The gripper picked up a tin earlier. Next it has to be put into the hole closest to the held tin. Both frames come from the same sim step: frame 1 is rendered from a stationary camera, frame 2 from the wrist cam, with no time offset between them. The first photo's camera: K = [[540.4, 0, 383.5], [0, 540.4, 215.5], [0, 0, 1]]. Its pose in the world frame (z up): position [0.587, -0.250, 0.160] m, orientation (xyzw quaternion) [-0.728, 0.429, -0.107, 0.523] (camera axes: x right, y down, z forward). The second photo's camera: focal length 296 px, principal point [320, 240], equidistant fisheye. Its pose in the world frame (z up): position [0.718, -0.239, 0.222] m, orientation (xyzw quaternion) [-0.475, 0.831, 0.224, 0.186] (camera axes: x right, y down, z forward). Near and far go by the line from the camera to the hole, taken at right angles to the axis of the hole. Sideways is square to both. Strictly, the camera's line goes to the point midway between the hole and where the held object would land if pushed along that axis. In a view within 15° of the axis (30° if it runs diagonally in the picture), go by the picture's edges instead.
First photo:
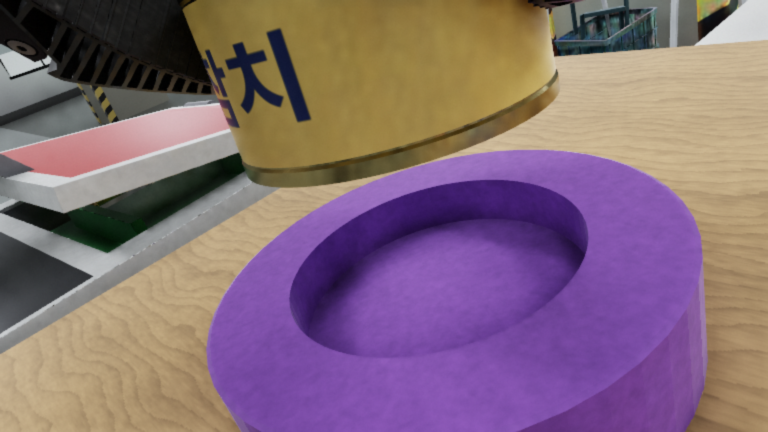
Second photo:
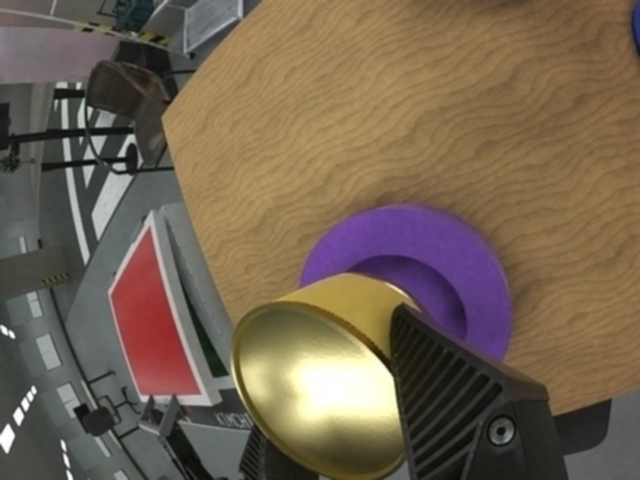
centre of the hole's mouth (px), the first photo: [430, 250]
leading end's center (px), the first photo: [397, 121]
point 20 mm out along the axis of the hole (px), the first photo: [409, 182]
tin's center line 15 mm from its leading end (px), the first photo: [380, 58]
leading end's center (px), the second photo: [361, 355]
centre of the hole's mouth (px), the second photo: [393, 326]
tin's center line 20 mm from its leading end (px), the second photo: [336, 378]
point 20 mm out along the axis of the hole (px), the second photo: [379, 344]
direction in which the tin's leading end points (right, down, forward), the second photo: [0.57, -0.15, 0.81]
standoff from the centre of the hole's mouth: 3.4 cm
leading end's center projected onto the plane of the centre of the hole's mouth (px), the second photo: [388, 321]
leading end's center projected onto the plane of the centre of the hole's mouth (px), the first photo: [434, 242]
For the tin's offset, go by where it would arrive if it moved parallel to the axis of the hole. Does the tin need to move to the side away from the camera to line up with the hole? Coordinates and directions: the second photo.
Yes
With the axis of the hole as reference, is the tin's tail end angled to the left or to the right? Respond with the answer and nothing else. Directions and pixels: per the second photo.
left
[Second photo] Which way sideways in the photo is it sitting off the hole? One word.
left
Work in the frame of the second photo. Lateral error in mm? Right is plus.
-4 mm
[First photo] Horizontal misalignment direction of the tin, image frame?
right
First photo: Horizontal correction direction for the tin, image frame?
left
